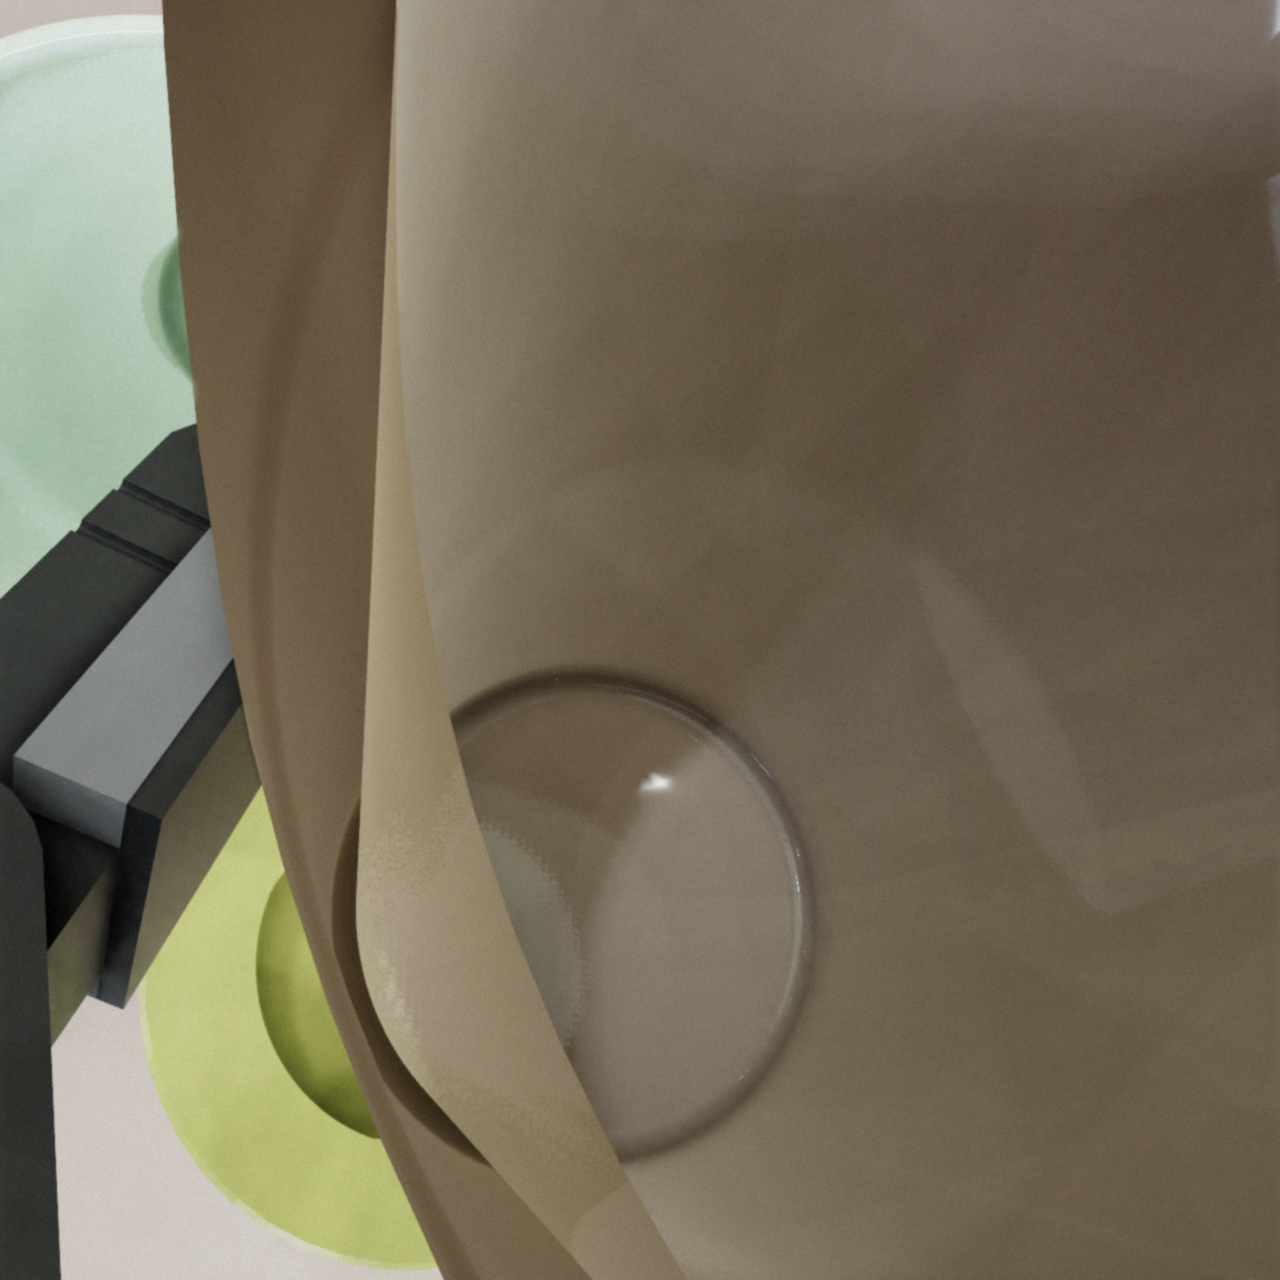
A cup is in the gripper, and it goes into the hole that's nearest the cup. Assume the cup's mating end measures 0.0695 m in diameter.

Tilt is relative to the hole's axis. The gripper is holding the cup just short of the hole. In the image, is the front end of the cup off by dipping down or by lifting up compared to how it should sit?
up
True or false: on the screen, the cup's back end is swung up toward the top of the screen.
False
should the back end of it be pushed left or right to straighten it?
right
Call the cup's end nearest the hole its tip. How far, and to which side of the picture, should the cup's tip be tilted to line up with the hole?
4° to the left
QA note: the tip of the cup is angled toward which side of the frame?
Right
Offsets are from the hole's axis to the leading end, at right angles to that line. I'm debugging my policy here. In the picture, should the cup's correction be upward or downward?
Upward
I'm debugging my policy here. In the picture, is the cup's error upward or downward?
Downward
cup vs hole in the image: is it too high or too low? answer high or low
low
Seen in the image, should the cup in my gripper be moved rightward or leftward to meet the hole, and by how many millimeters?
Rightward, 2.1 mm
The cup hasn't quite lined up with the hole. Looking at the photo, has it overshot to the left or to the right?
It has overshot to the left.
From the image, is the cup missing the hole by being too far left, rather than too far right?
Yes
